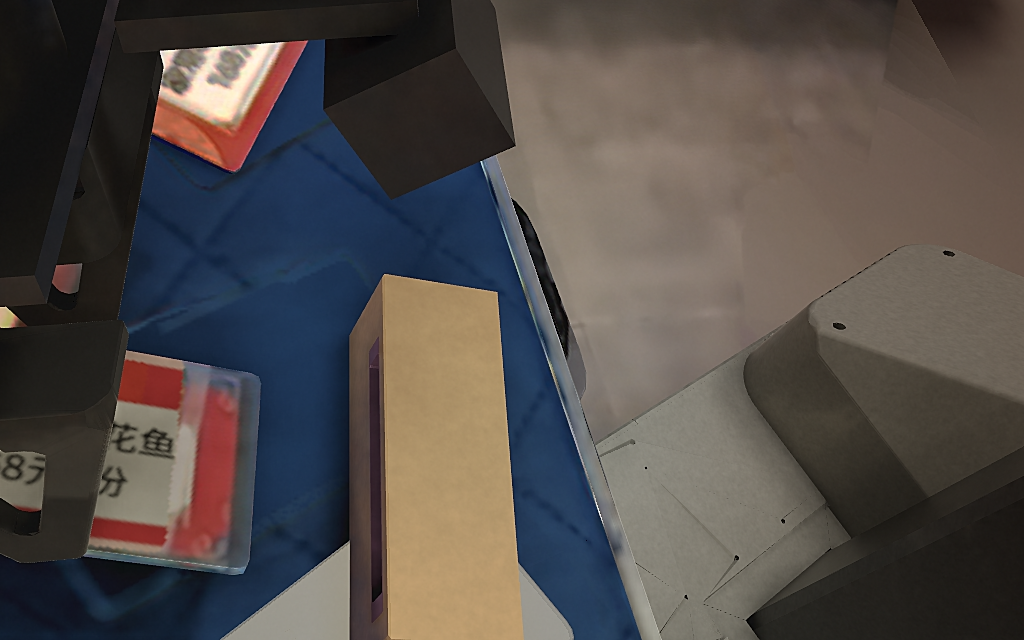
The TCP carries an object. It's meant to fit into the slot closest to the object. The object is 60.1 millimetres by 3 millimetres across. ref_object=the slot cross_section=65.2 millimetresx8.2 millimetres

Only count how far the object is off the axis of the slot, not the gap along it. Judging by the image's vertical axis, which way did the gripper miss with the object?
Down
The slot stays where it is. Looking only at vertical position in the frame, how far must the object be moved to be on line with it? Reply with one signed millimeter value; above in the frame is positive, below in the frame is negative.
+2.1 mm
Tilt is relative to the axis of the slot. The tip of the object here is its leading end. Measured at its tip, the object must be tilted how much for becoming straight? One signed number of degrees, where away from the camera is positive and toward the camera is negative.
+2°
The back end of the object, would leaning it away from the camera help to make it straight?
No
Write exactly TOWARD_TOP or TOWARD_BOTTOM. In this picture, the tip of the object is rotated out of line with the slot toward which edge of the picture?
TOWARD_BOTTOM
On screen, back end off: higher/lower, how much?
Higher, 3°
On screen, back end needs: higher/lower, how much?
Lower, 3°
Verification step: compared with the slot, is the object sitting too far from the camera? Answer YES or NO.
YES
